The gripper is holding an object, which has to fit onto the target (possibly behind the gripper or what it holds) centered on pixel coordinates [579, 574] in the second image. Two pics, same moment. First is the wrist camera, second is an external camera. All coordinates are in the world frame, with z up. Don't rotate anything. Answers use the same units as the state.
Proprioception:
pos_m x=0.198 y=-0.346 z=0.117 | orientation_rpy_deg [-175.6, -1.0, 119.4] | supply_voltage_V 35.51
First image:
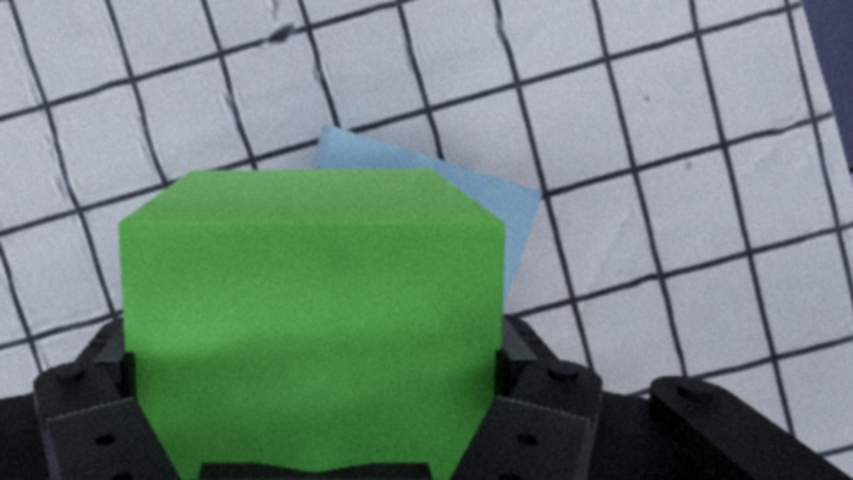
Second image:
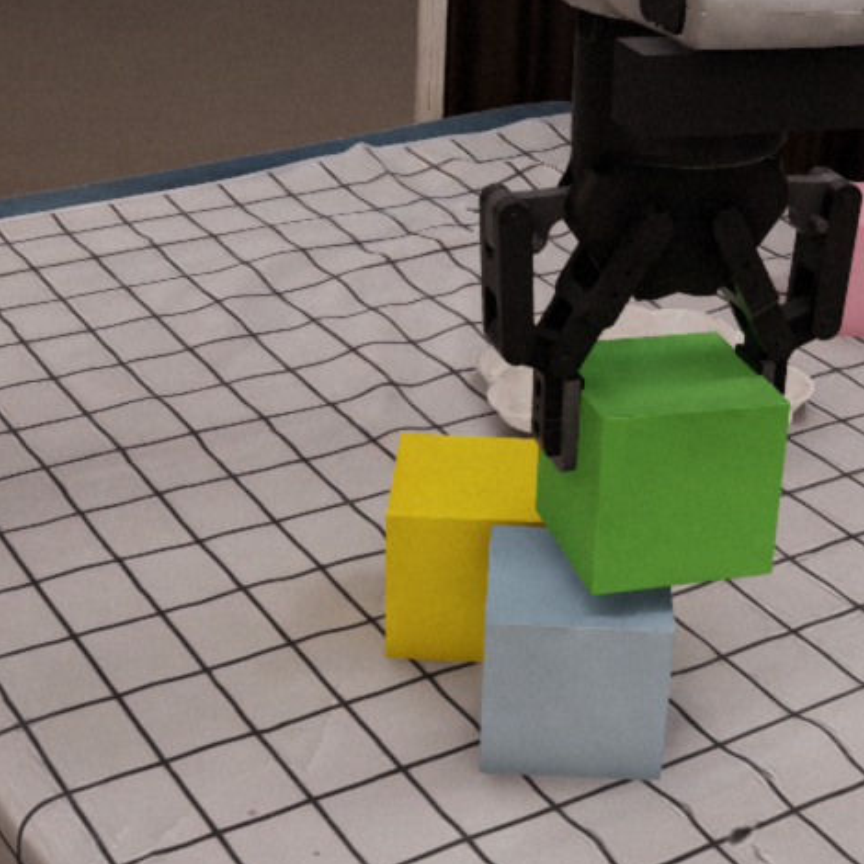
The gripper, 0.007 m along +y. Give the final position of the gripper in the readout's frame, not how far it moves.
x=0.198 y=-0.339 z=0.117
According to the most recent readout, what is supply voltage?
35.51 V
